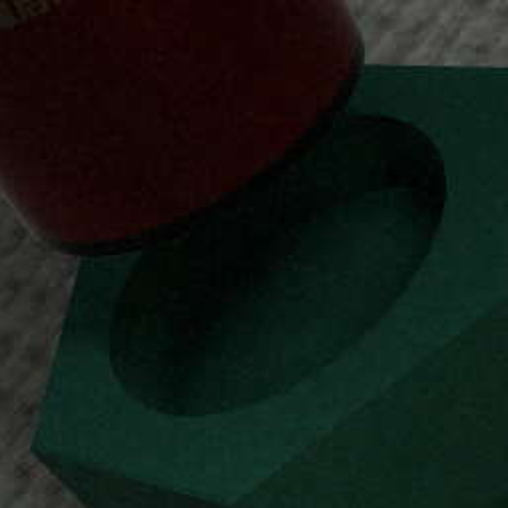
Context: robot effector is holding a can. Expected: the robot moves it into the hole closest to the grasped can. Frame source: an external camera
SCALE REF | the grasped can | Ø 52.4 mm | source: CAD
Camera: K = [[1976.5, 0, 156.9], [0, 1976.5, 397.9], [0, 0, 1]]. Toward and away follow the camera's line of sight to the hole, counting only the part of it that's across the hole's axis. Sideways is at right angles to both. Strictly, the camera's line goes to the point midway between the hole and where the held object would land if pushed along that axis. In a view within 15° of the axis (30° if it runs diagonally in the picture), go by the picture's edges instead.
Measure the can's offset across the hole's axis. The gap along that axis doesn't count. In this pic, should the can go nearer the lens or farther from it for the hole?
Nearer
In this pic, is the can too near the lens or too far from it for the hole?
Too far
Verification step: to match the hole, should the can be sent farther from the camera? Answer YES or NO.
NO
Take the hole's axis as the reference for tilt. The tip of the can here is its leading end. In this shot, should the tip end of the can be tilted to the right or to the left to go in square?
It should be tilted to the right.
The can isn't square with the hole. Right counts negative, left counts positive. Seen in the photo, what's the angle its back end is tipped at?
-6.2°
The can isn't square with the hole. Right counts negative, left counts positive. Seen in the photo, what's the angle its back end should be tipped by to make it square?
6.2°
